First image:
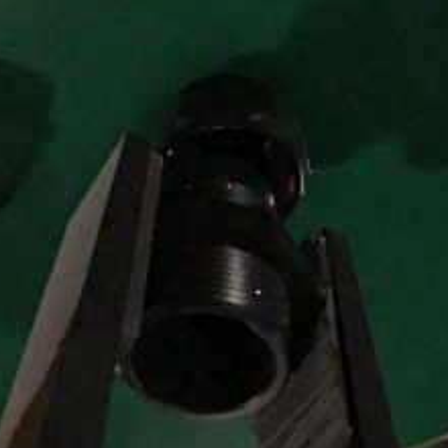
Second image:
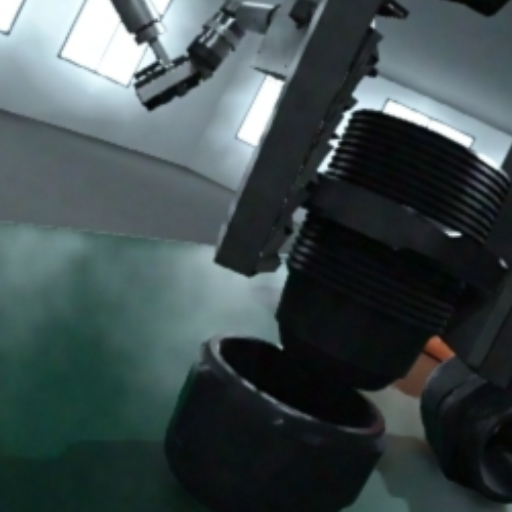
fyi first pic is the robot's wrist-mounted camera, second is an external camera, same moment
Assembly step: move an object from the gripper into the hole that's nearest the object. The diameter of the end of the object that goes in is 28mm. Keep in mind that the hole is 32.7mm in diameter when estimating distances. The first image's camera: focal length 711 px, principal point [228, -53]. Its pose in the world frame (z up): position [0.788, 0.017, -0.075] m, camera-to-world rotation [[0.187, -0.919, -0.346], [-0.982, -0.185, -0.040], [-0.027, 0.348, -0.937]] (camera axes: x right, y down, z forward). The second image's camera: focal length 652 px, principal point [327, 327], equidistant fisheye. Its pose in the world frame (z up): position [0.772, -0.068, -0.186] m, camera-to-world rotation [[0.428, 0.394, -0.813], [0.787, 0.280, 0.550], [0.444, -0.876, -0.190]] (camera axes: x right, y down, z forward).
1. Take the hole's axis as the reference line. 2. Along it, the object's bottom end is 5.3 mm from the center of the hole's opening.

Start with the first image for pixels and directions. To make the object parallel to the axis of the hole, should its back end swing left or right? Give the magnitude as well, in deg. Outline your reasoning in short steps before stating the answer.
Leading end at [215, 187]
30 mm back along its center line: [207, 293]
If it were straight, that would be at [208, 286]
The difference has a component of 0.7 px left
At about 4.95 px/mm, that's 0.7 / 4.95 = 0.1 mm
Its back end leans asin(0.1 / 30) = 0° that way
Final answer: 0°

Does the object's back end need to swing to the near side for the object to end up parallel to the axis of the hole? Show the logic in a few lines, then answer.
Leading end at [215, 187]
30 mm back along its center line: [207, 293]
If it were straight, that would be at [208, 286]
The difference has a component of 7.1 px to the far side
At about 3.8 px/mm, that's 7.1 / 3.8 = 1.9 mm
Its back end leans asin(1.9 / 30) = 4° that way, so its leading end points to the near side
Final answer: Yes

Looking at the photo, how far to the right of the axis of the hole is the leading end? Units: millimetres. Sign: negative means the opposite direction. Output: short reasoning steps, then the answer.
Leading end at [215, 187], hole at [227, 184]
Gap along the axis ≈ 5.3 mm
Pushed straight in, it lands at [216, 173]
Its miss has a component of 11.5 px left
Scale that way ≈ 4.02 px/mm
Offset = 11.5 / 4.02 = 2.9 mm
Final answer: -2.9

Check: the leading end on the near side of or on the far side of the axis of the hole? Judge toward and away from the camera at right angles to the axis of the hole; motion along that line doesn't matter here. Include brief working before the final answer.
The first image: leading end at [215, 187], hole at [227, 184]
The second image: leading end at [330, 367], hole at [298, 380]
Let g be the gap along the axis, d the offset away from the first image's camera, and s the offset to the right in the first image
s ≈ -2.9 mm
In the first image it looks 0.8 mm out along the axis: 0.63 g + 0.78 d + 0.01 s = 0.8
In the second image it looks 4.9 mm out along the axis: 0.96 g + 0.21 d - 0.19 s = 4.9
Solving: g = 5.2 mm, d = -3.2 mm
Final answer: Near side
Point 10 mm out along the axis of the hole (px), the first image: [225, 212]
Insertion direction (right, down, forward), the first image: [0.03, -0.35, 0.94]
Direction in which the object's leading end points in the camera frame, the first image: [0.03, -0.41, 0.91]
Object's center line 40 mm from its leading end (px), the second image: [420, 173]
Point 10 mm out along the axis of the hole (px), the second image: [321, 334]
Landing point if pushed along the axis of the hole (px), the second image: [318, 390]

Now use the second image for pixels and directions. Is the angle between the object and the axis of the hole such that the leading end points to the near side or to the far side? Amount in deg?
Near side, 3°

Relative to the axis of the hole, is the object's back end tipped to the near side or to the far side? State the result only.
Far side

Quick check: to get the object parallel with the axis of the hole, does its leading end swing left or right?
Left

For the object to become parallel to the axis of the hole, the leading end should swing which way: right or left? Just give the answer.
Left
